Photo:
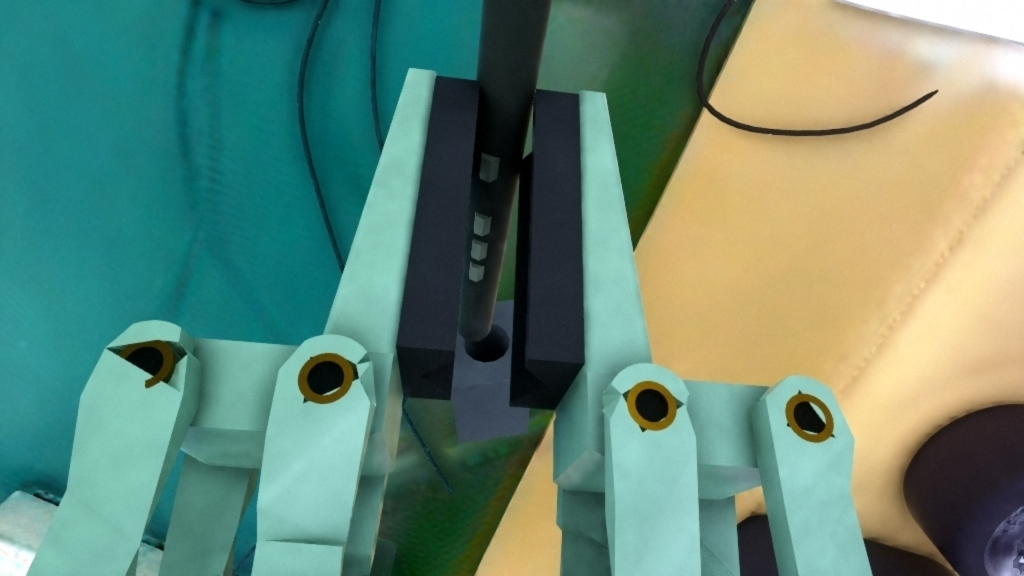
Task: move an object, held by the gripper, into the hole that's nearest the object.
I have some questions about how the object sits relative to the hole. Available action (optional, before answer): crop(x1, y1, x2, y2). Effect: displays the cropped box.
crop(370, 230, 540, 400)
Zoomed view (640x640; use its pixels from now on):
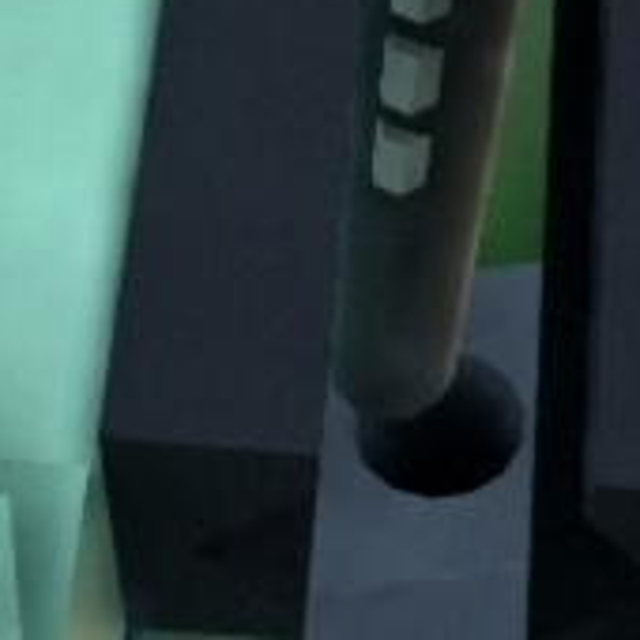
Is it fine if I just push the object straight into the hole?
No. Tilt the object's back end 5° left and 6° away from the camera, pivoting on its leading end. Shift the object 4.0 mm right and 3.7 mm away from the camera. Then guide it straight in.
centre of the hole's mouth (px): (438,422)
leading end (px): (389,370)
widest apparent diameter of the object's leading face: 129 px
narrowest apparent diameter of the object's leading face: 112 px
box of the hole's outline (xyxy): [351, 350, 524, 498]
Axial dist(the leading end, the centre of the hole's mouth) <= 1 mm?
no
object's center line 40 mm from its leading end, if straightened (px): (368,39)
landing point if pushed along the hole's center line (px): (394,460)
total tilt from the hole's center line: 8°
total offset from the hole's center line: 5.5 mm
